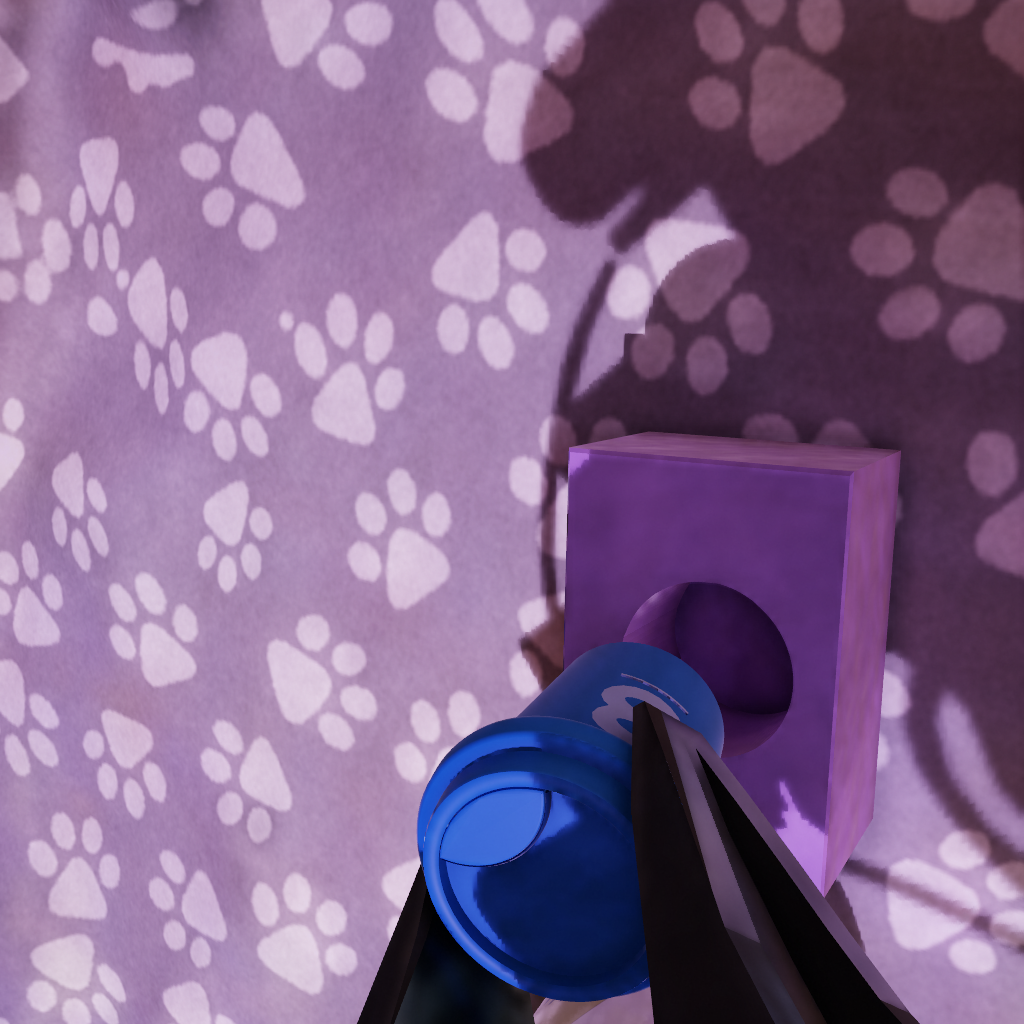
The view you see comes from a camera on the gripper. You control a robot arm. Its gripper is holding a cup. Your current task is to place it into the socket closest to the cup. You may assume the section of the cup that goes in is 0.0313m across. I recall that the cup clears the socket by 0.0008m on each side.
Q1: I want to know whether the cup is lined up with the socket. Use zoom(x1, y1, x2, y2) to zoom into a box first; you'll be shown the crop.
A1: zoom(320, 360, 930, 970)
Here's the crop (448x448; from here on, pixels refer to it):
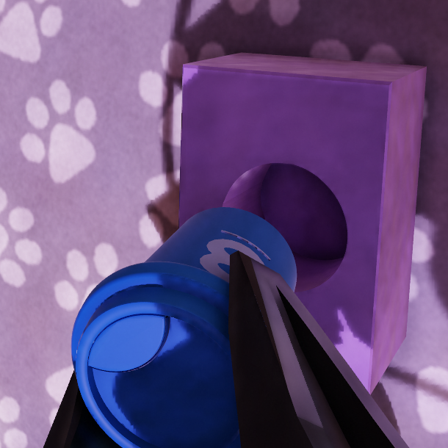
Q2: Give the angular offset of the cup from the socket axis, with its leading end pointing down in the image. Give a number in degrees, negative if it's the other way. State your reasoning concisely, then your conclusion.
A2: Leading end at (234, 263)
30 mm back along its center line: (190, 340)
If it were straight, that would be at (166, 312)
The difference has a component of 24.0 px down in the image
At about 5.24 px/mm, that's 24.0 / 5.24 = 4.6 mm
Its back end leans asin(4.6 / 30) = 9° that way, so its leading end points up in the image
Answer: -9
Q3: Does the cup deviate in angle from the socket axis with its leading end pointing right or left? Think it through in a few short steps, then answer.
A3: Leading end at (234, 263)
30 mm back along its center line: (190, 340)
If it were straight, that would be at (166, 312)
The difference has a component of 23.0 px right
At about 5.06 px/mm, that's 23.0 / 5.06 = 4.5 mm
Its back end leans asin(4.5 / 30) = 9° that way, so its leading end points left
Answer: left
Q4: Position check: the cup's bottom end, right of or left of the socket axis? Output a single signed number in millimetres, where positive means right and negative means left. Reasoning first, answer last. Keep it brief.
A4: Leading end at (234, 263), socket at (281, 227)
Gap along the axis ≈ 32.5 mm
Pushed straight in, it lands at (288, 223)
Its miss has a component of 6.4 px right
Scale that way ≈ 3.91 px/mm
Offset = 6.4 / 3.91 = 1.6 mm
Answer: 1.6
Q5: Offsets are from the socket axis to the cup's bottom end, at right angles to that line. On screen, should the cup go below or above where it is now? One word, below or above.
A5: below
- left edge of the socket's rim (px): (220, 217)
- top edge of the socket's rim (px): (283, 162)
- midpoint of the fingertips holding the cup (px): (172, 319)
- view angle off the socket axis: 26°
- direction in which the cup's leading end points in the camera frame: [0.36, -0.30, 0.88]
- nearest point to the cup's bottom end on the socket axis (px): (227, 267)
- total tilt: 12°
